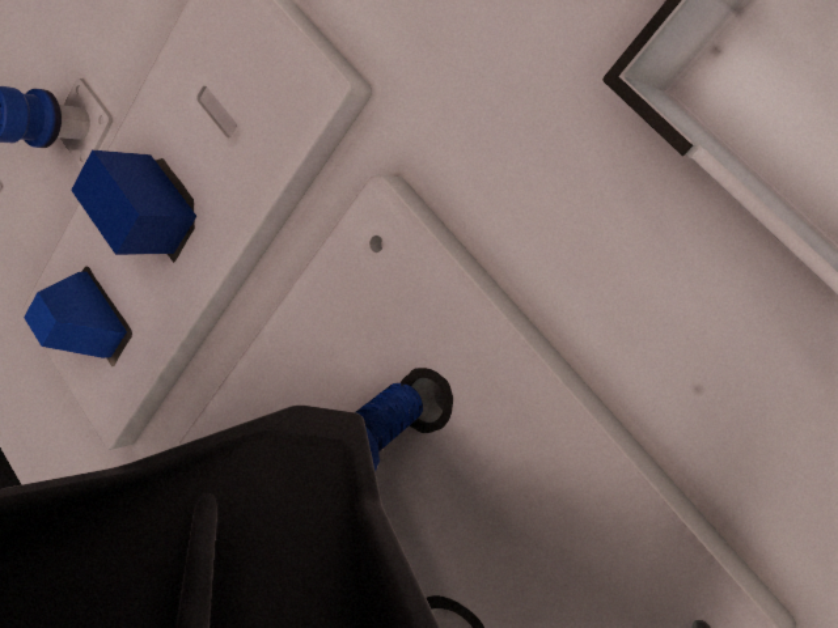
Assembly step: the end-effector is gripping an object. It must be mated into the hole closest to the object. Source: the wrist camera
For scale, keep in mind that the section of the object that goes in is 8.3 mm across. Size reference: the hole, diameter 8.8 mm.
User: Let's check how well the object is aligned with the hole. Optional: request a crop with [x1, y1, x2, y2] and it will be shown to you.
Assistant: [320, 320, 470, 470]
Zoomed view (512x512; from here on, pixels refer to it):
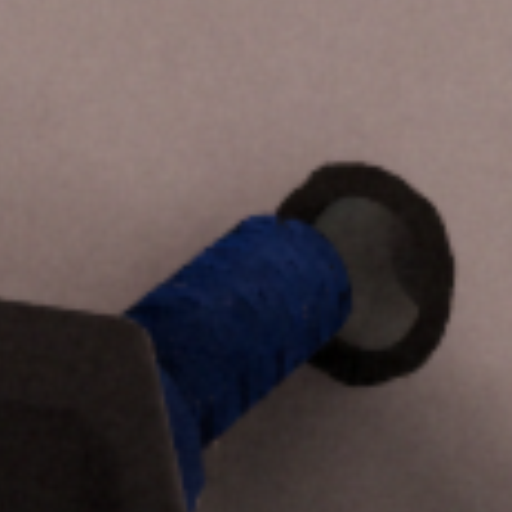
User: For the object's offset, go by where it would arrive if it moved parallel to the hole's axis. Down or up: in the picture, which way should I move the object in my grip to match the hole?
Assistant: down
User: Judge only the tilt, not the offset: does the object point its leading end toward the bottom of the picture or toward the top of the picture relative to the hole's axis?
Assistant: Up
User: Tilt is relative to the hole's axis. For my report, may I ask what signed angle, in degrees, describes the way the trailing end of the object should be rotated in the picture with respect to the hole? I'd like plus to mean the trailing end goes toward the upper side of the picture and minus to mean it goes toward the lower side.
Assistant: +15°
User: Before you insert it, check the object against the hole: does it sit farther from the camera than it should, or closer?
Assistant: Farther
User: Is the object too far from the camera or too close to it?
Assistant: Too far from the camera, by 3.2 mm.
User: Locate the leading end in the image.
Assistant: (287, 279)
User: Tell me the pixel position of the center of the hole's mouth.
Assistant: (358, 274)
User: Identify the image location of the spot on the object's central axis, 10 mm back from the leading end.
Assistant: (197, 353)
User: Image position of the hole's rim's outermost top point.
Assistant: (337, 198)
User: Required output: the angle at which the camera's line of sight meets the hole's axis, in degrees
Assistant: 35°
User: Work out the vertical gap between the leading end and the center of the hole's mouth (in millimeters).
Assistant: 2.3 mm
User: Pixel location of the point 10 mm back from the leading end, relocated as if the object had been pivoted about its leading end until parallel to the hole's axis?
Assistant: (180, 308)
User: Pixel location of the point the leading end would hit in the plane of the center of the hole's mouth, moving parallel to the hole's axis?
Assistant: (310, 272)
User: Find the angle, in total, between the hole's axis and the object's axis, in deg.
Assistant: 15°
